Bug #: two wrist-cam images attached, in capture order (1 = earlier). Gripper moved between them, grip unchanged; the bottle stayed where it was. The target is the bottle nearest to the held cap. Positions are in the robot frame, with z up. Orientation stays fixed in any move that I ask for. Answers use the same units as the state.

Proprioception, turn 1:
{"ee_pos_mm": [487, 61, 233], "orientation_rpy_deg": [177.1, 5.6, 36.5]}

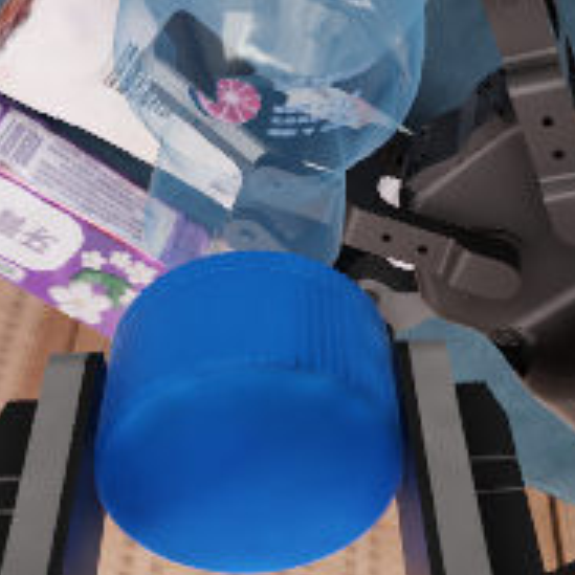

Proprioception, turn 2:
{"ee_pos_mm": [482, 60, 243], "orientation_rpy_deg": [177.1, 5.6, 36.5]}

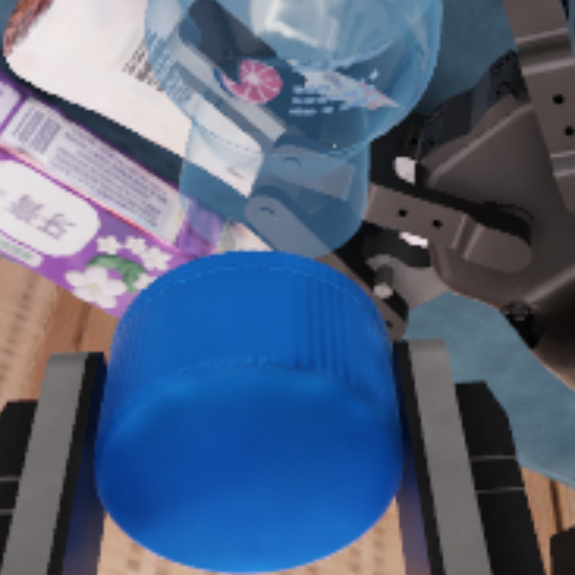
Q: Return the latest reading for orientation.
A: [177.1, 5.6, 36.5]

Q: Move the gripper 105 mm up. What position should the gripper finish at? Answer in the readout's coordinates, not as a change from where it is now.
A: [482, 60, 348]

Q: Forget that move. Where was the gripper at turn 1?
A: [487, 61, 233]
